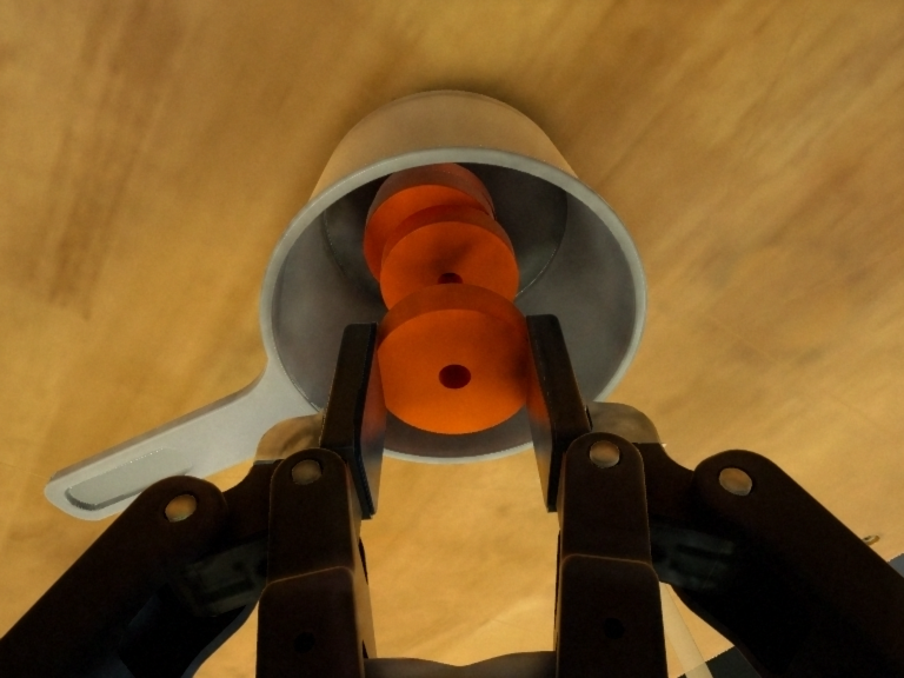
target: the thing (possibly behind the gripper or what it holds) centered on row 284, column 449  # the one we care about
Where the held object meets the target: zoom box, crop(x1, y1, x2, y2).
crop(290, 160, 620, 490)
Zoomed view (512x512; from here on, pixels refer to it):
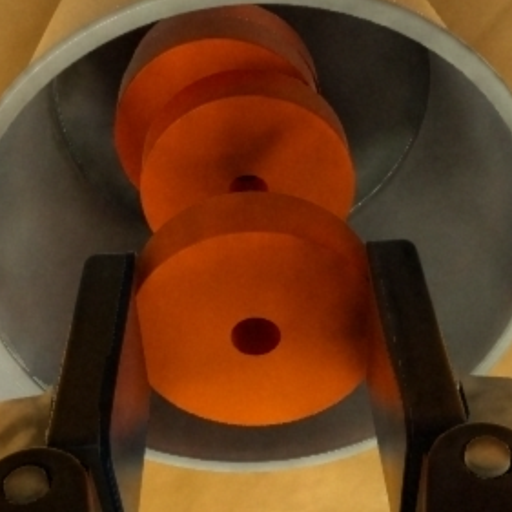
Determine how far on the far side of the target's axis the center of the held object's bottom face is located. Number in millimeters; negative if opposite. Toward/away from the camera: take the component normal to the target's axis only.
2
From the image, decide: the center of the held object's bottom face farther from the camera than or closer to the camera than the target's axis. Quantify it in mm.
2 mm farther
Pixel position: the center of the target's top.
(248, 193)
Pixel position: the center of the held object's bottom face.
(254, 292)
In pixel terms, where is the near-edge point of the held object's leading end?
(246, 190)
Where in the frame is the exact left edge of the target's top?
(140, 202)
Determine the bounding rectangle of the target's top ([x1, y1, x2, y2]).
[140, 96, 355, 278]
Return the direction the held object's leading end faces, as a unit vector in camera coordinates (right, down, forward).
[-0.01, -0.61, 0.79]
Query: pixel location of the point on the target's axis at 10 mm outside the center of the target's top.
(250, 227)
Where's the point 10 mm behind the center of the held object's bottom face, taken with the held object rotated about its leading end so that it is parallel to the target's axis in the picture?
(257, 336)
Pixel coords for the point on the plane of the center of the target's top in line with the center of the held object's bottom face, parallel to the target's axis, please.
(247, 203)
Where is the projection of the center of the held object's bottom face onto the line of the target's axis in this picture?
(255, 282)
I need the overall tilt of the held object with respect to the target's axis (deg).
2
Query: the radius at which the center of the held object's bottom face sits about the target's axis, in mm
2
